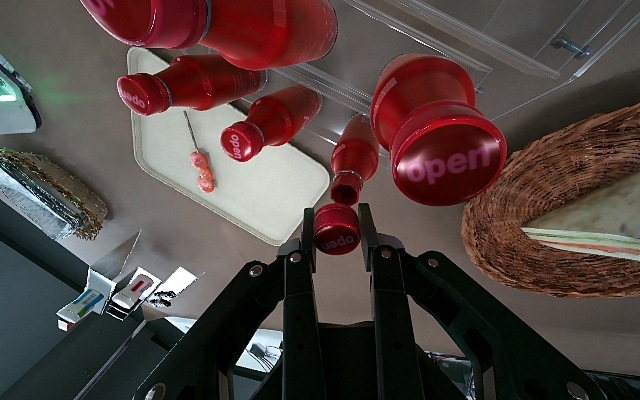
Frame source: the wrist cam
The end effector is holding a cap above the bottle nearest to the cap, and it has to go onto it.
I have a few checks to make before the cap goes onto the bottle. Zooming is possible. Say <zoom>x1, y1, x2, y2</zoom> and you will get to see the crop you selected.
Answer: <zoom>300, 150, 400, 250</zoom>
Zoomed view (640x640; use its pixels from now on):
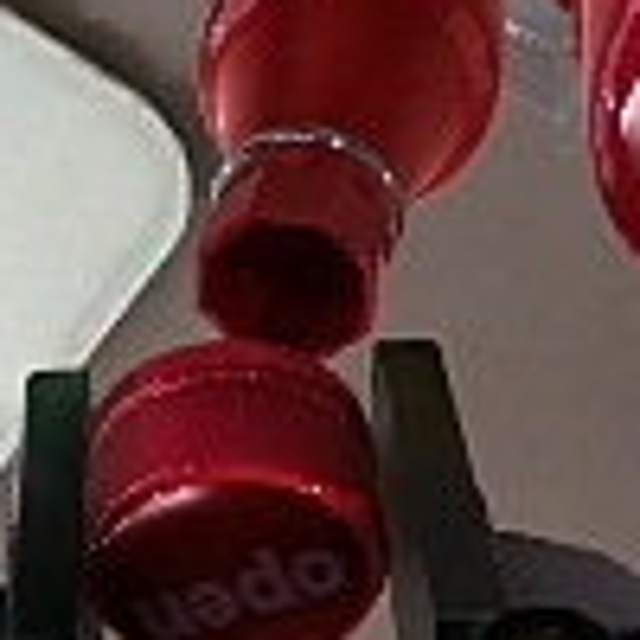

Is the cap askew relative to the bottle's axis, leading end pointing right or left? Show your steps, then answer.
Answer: Leading end at (227, 456)
10 mm back along its center line: (231, 525)
If it were straight, that would be at (207, 524)
The difference has a component of 23.6 px right
At about 10.58 px/mm, that's 23.6 / 10.58 = 2.2 mm
Its back end leans asin(2.2 / 10) = 13° that way, so its leading end points left
Answer: left

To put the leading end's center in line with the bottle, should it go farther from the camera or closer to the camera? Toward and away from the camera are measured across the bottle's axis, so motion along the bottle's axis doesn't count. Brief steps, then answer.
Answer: Leading end at (227, 456), bottle at (284, 290)
Gap along the axis ≈ 36.1 mm
Pushed straight on, it lands at (284, 262)
Its miss has a component of 27.0 px closer to the camera
Scale that way ≈ 6.68 px/mm
Offset = 27.0 / 6.68 = 4.0 mm
Answer: farther
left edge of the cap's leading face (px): (84, 435)
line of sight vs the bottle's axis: 35°
